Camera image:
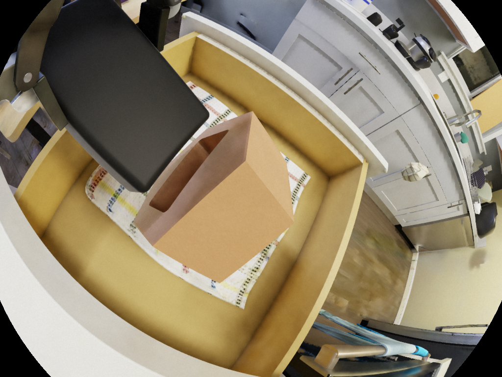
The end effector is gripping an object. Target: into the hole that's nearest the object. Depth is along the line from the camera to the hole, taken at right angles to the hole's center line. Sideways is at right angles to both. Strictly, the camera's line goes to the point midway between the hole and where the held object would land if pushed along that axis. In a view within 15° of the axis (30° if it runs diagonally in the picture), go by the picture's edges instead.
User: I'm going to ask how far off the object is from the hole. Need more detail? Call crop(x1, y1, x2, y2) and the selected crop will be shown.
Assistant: crop(30, 0, 260, 230)
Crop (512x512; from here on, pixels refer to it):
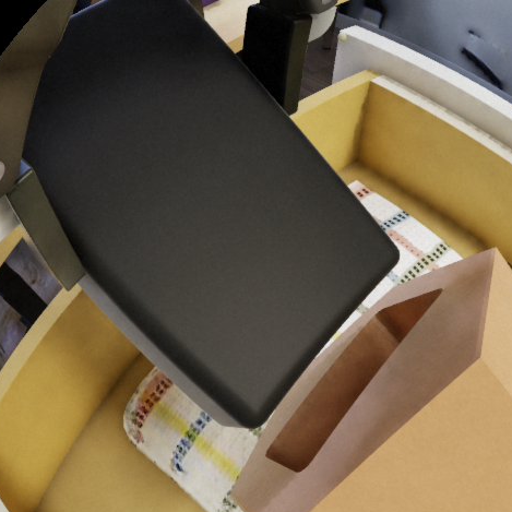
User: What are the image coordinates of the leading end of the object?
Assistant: (310, 344)
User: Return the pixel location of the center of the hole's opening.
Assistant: (346, 373)
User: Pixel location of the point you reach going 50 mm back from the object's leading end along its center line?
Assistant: (208, 235)
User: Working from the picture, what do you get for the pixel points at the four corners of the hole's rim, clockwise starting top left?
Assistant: (378, 310), (447, 285), (302, 475), (262, 455)
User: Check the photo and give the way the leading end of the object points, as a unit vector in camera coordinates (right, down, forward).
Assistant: [0.54, 0.62, 0.57]
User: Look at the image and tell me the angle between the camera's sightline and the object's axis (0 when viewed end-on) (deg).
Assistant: 80°
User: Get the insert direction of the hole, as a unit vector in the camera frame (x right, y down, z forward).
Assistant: [0.55, 0.63, 0.56]
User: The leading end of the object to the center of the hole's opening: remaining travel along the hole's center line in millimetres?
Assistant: 15.9 mm
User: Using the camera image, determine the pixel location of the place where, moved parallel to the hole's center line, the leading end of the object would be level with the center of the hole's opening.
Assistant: (342, 375)
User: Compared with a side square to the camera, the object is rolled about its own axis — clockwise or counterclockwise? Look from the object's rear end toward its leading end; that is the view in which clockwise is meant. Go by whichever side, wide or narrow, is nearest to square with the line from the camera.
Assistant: counterclockwise
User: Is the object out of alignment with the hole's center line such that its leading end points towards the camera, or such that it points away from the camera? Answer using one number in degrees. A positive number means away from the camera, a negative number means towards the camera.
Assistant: 1
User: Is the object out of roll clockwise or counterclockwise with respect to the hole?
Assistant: counterclockwise
